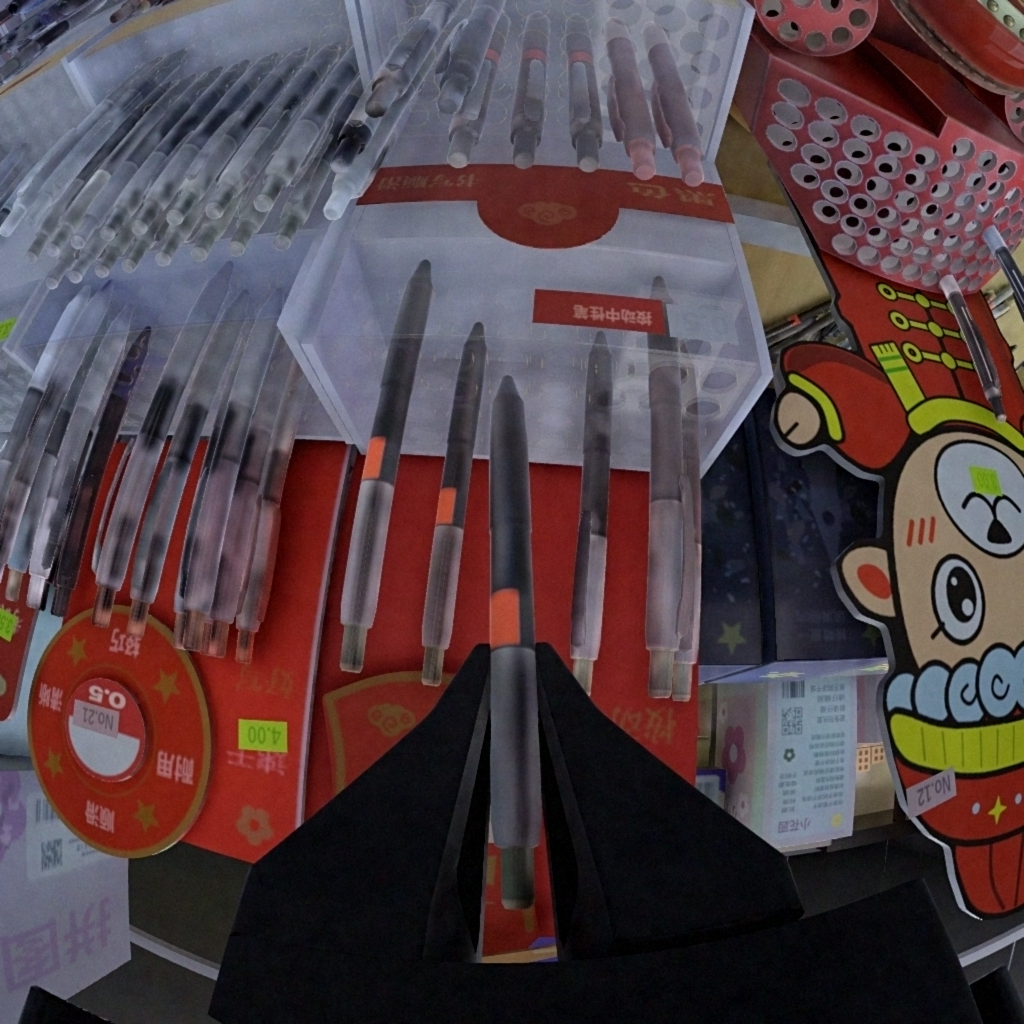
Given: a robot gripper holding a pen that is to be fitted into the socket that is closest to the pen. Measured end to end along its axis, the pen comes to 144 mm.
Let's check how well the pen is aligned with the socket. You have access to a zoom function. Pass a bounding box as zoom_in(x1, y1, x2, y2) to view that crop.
zoom_in(410, 330, 590, 510)
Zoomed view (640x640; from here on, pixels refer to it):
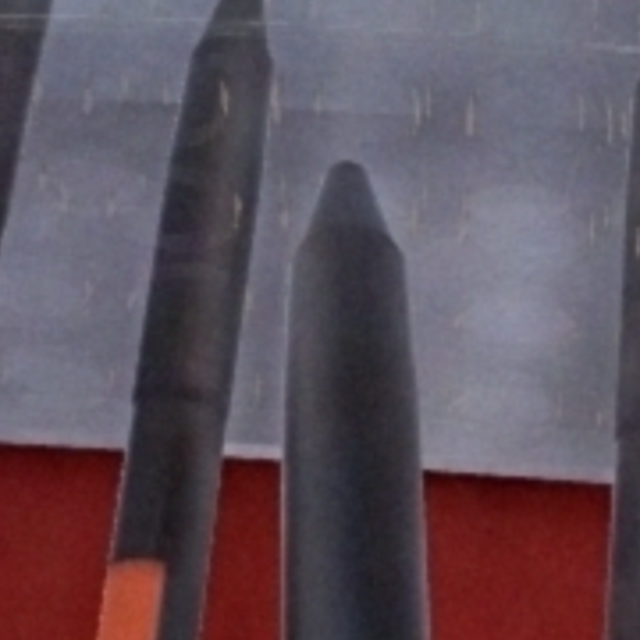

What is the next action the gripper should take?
Tilt the pen's rear end 5° left and 14° away from the camera, pivoting on its leading end. Shift the pen 2.4 mm toward the camera. Then push it straight in.

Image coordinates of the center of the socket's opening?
[345, 117]

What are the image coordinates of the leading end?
[346, 169]

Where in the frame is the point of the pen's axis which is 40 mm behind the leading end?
[352, 514]

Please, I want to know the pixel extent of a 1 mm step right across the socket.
11.2

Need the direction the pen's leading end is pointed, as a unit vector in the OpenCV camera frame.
[-0.02, -0.81, 0.58]

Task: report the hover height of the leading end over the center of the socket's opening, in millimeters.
4.0 mm

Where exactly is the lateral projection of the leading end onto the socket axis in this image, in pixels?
[341, 153]

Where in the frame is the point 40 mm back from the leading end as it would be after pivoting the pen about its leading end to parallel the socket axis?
[303, 578]

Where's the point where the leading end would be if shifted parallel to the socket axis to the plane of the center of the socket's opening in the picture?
[349, 134]

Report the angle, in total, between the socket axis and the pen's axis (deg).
15°
